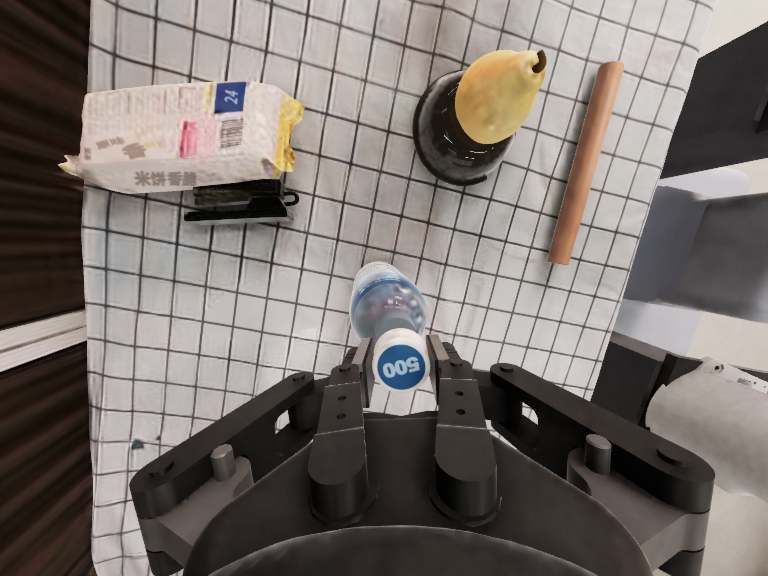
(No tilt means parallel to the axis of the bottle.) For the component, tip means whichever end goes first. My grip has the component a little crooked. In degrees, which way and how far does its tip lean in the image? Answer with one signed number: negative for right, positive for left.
-6°
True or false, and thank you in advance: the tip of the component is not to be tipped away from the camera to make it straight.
True
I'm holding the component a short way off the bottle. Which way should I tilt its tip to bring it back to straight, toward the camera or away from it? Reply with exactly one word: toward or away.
toward
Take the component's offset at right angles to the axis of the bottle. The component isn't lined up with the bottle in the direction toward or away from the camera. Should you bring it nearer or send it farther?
Nearer
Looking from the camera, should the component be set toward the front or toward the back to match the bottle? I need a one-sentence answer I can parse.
It should be set toward the front.
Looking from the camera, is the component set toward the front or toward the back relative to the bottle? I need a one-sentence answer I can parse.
It is set toward the back.
